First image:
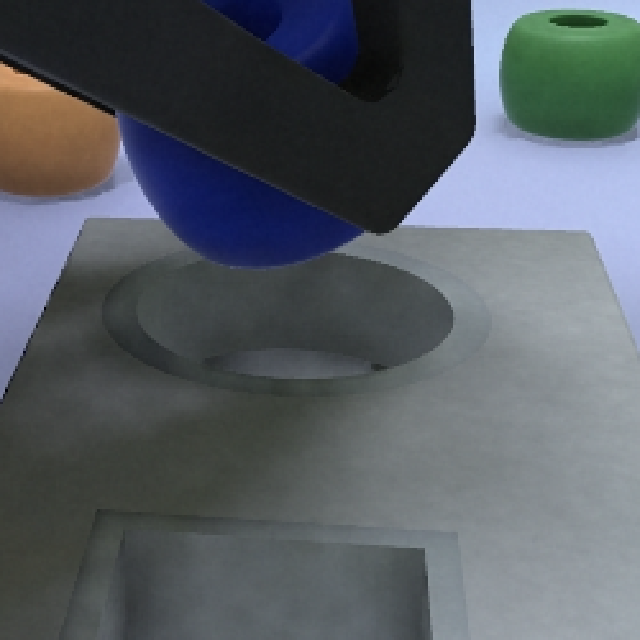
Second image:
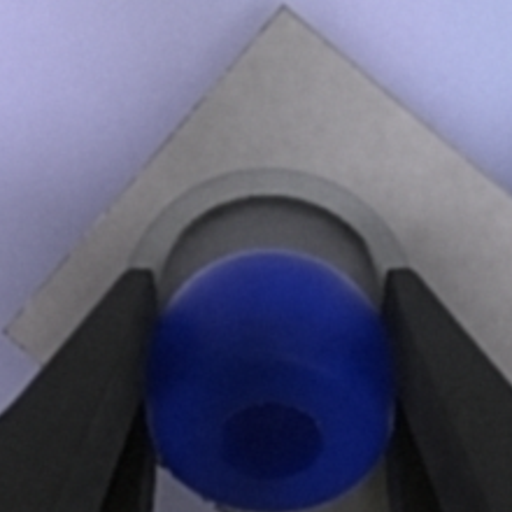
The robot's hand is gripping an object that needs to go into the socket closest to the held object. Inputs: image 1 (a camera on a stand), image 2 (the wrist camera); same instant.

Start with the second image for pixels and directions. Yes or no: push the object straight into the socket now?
No. Swing the object's tail end 25° up in the image, pivoting on its leading end. Then guide it straight in.
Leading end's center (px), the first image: (297, 198)
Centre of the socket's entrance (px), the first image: (293, 308)
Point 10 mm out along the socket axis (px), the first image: (294, 220)
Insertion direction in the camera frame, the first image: [0.03, 0.95, 0.33]
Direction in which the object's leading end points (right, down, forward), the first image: [0.39, 0.78, 0.50]
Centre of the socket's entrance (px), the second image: (268, 315)
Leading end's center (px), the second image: (270, 329)
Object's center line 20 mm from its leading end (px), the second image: (270, 435)
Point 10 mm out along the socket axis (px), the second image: (268, 328)
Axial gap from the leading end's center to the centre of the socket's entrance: 12.4 mm
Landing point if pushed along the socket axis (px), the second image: (270, 314)
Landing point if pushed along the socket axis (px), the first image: (296, 308)
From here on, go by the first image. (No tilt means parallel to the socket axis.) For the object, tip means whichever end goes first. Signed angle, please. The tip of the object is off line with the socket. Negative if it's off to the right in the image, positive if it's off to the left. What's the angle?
-19°
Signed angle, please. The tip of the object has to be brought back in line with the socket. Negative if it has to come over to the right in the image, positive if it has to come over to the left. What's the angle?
19°
